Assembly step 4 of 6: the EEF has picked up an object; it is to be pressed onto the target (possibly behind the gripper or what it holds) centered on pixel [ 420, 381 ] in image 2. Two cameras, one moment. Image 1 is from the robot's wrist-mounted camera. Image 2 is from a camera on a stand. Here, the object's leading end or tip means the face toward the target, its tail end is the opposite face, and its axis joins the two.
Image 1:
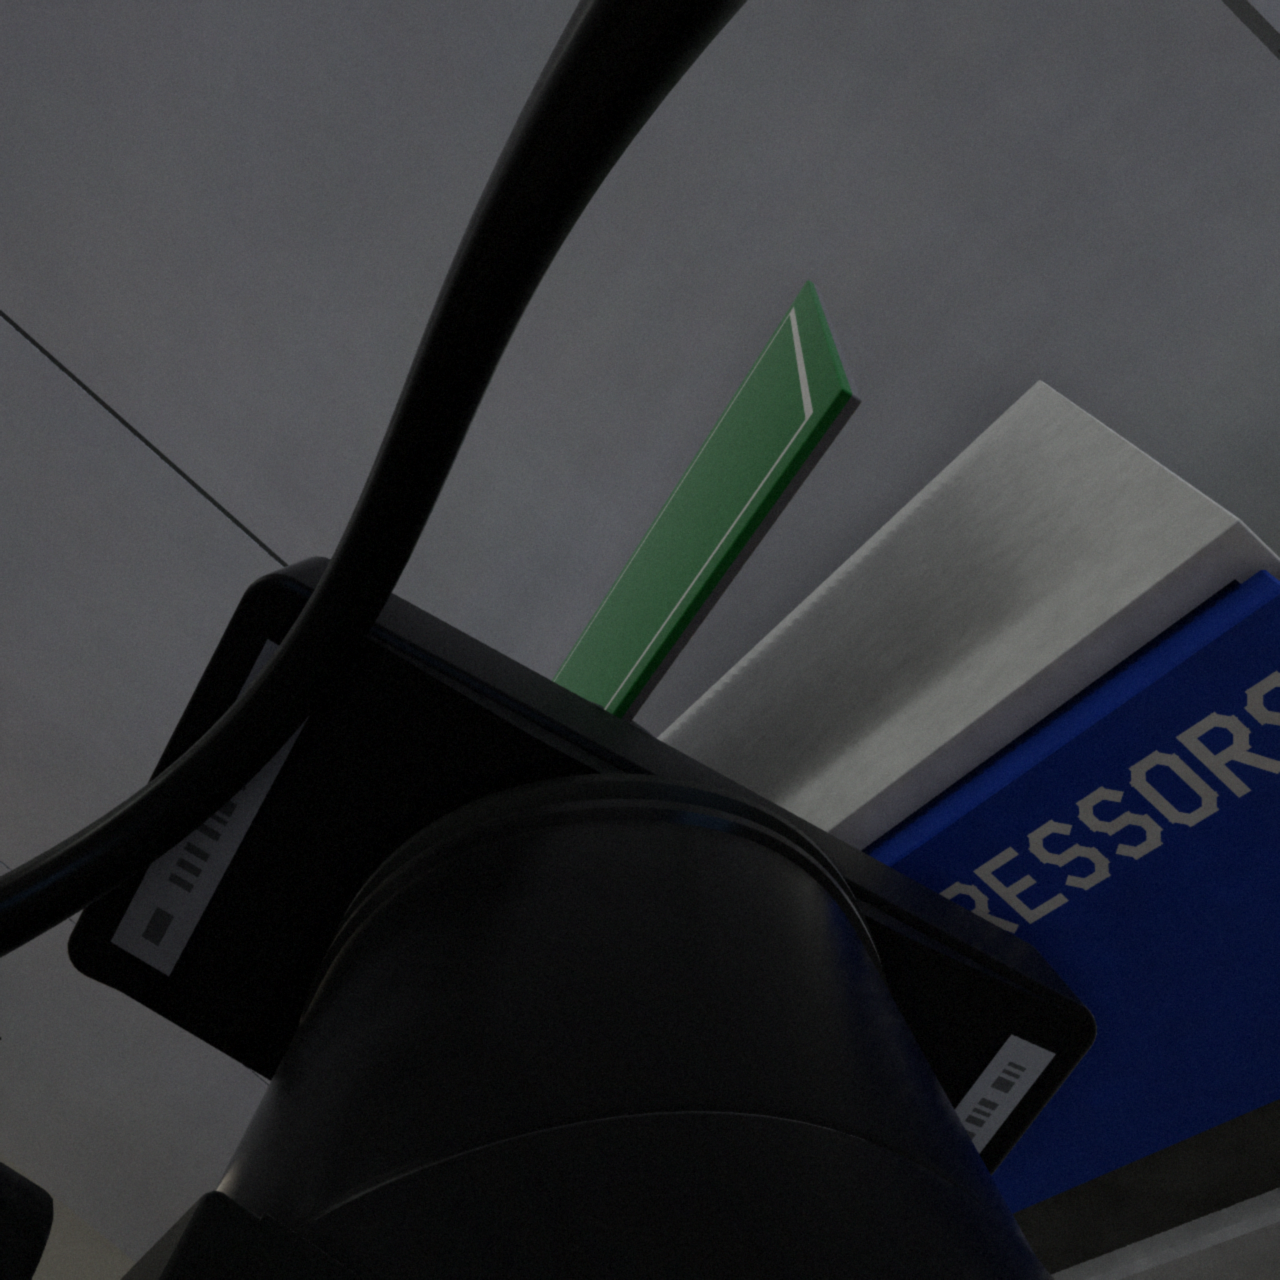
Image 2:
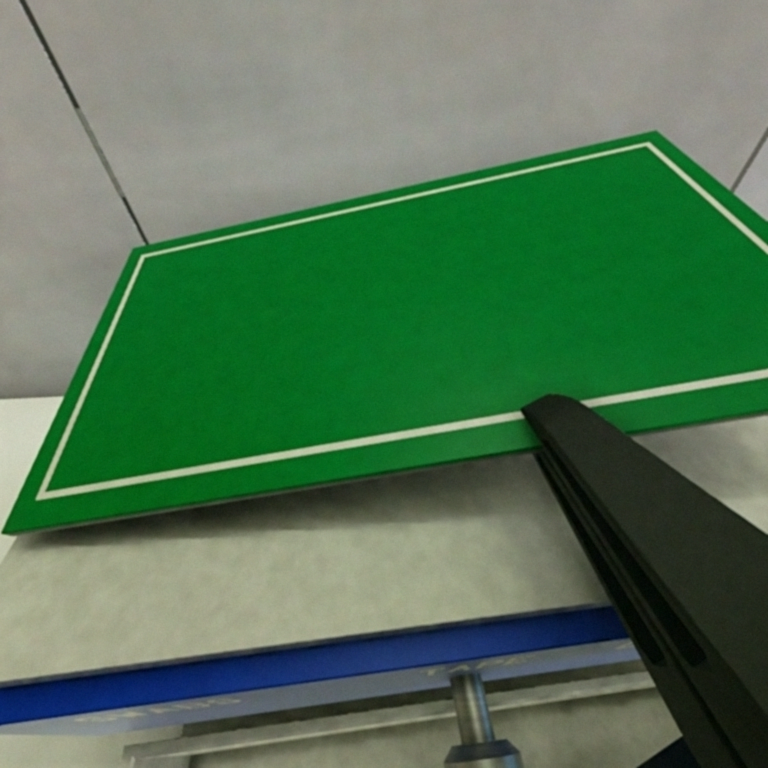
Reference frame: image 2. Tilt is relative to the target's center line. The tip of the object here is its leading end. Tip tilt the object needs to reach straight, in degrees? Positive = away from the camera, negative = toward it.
-11.9°
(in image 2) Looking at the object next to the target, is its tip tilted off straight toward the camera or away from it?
Its tip is tilted off away from the camera.
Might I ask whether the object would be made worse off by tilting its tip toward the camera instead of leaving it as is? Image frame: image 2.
No
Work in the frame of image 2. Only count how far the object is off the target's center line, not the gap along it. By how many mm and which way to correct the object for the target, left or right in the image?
9 mm right
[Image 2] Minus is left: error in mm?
-9 mm
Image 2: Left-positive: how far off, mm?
9 mm
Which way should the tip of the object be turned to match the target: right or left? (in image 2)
Left
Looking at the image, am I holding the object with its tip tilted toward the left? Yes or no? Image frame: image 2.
No
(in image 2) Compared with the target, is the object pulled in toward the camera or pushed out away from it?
Pushed out
